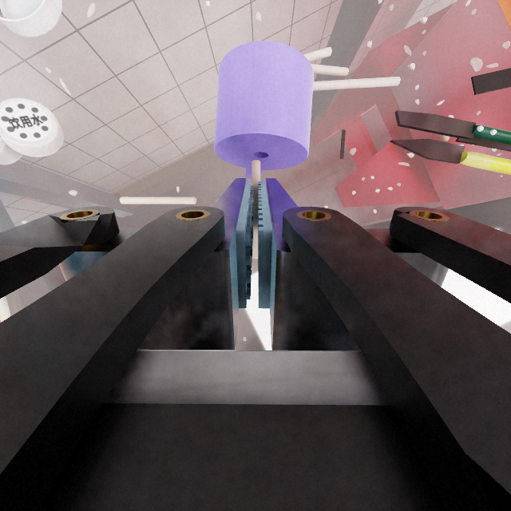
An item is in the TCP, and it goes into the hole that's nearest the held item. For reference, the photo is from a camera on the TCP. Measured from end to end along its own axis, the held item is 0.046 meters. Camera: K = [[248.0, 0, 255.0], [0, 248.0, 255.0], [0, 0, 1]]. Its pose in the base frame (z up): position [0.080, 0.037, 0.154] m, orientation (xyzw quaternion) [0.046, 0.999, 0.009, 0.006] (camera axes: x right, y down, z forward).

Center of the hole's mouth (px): (261, 155)
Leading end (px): (256, 160)
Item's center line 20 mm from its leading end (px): (255, 203)
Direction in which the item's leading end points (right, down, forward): [0.00, -1.00, 0.01]
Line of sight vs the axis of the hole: 69 degrees
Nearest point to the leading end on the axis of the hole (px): (260, 158)
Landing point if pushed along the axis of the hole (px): (256, 157)
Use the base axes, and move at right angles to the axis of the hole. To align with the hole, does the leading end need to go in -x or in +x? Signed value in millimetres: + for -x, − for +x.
2.2
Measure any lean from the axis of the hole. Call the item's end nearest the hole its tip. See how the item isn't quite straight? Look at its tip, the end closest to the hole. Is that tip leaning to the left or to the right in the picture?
Left
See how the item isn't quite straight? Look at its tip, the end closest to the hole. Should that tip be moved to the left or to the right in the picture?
Right
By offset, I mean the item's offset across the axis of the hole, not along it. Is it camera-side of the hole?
No.
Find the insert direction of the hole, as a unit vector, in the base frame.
[-0.15, -0.99, 0.00]
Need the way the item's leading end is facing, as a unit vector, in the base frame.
[-0.09, -1.00, -0.03]
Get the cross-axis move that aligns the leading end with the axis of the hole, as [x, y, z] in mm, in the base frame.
[-2.2, 0.3, 3.3]
